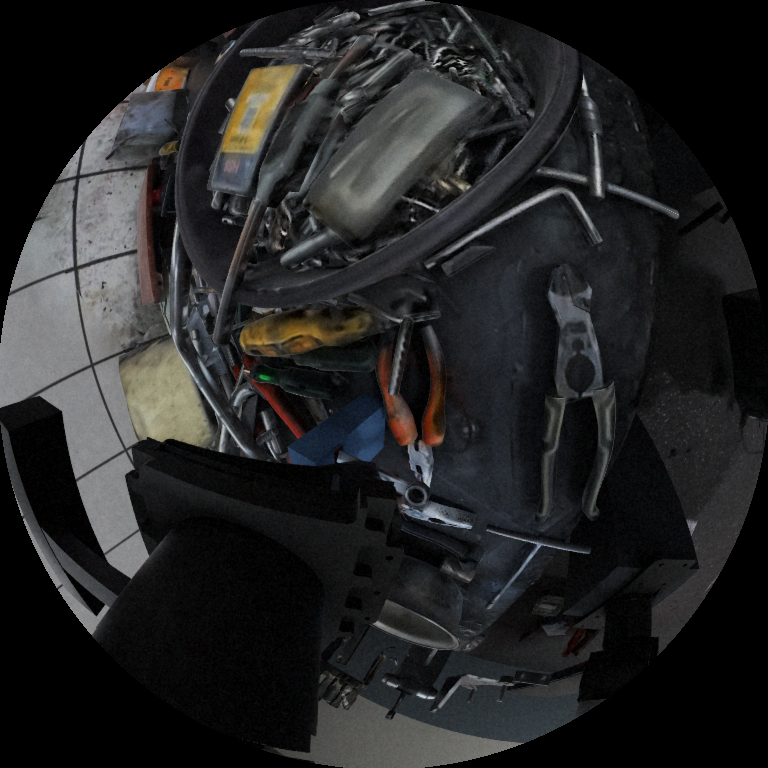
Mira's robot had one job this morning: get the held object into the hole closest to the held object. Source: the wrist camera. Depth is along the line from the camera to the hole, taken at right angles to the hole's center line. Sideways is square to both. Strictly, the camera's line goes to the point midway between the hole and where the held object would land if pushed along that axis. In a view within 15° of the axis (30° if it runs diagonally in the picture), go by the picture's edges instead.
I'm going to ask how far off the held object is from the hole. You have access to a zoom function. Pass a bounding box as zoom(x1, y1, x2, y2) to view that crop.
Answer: zoom(290, 410, 390, 510)
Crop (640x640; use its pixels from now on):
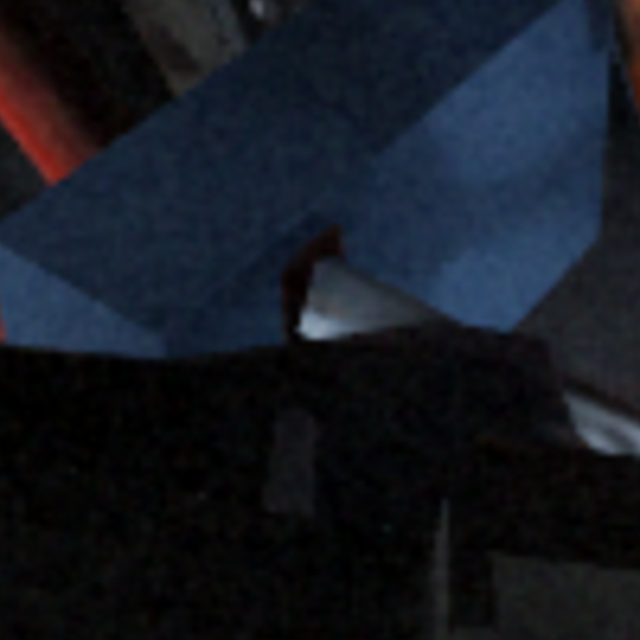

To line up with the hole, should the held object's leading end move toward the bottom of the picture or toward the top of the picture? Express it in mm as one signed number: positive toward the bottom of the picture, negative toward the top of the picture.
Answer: 0.9

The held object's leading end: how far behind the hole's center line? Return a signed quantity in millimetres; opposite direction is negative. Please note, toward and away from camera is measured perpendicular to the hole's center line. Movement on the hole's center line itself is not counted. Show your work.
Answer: Leading end at (315, 293), hole at (314, 301)
Gap along the axis ≈ 2.1 mm
Pushed straight in, it lands at (299, 285)
Its miss has a component of 20.3 px toward the viewer
Scale that way ≈ 4.43 px/mm
Offset = 20.3 / 4.43 = 4.6 mm
Answer: -4.6

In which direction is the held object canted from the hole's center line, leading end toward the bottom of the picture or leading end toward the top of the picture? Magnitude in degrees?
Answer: 1° up
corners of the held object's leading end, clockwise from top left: (316, 261), (333, 252), (315, 323), (297, 333)
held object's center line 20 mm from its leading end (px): (476, 376)
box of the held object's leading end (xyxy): [297, 252, 333, 333]
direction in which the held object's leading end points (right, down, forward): [-0.88, -0.33, 0.35]
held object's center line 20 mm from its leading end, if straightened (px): (472, 369)
